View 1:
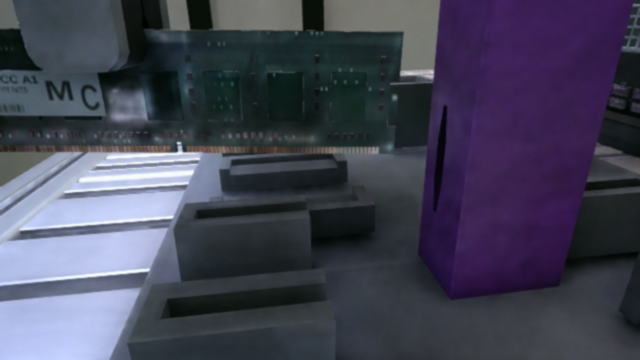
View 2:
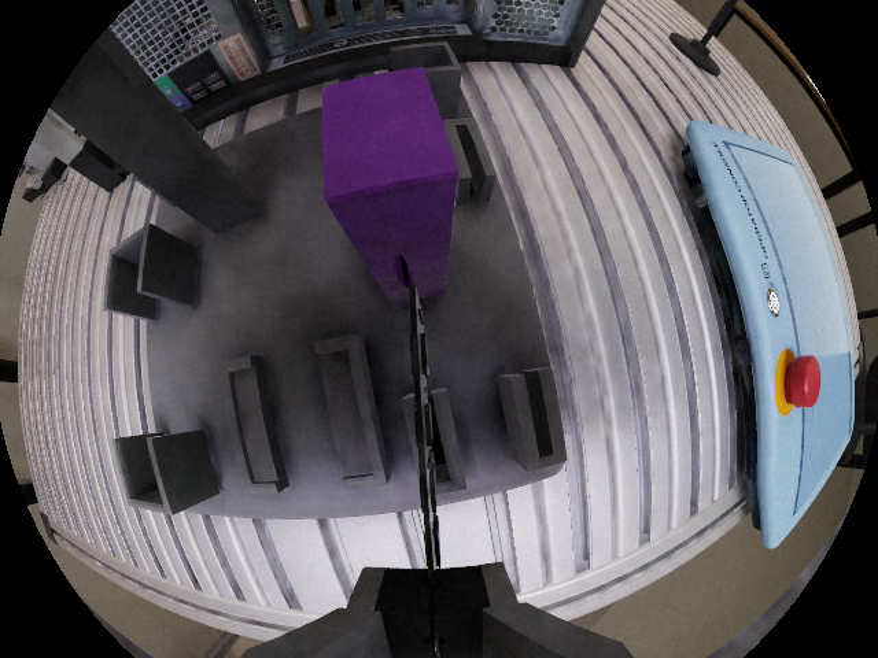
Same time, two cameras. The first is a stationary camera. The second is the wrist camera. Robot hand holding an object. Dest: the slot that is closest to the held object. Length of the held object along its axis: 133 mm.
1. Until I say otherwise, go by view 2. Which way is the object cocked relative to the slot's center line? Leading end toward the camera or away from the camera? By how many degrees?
1° away
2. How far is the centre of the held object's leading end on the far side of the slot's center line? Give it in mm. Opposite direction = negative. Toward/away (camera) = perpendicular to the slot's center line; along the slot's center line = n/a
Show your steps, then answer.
View 2: leading end at (417, 302), slot at (403, 274)
View 1: leading end at (397, 95), slot at (439, 161)
Let g be the gap along the axis, d the offset away from view 2's camera, and s the offset to the right in view 2
s ≈ 2.0 mm
In view 2 it looks 7.0 mm out along the axis: 0.95 g + 0.32 d = 7.0
In view 1 it looks -16.6 mm across the axis (down is positive): 0.92 d + 0.39 s = -16.6
Solving: g = 13.7 mm, d = -18.9 mm
=> -18.9
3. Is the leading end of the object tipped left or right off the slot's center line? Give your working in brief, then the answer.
Leading end at (417, 302)
50 mm back along its center line: (432, 516)
If it were straight, that would be at (461, 510)
The difference has a component of 29.3 px left
At about 4.31 px/mm, that's 29.3 / 4.31 = 6.8 mm
Its tail end leans asin(6.8 / 50) = 8° that way, so its leading end points right
=> right
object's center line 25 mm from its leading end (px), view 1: (294, 95)
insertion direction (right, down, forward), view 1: [0.99, -0.08, 0.13]
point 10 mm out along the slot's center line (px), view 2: (409, 306)
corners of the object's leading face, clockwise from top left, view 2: (408, 283), (415, 282), (422, 315), (418, 316)
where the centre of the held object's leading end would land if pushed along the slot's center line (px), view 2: (406, 247)
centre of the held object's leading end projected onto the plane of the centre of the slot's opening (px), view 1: (451, 93)
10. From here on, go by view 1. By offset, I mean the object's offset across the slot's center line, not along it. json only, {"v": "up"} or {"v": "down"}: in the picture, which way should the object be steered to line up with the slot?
{"v": "down"}
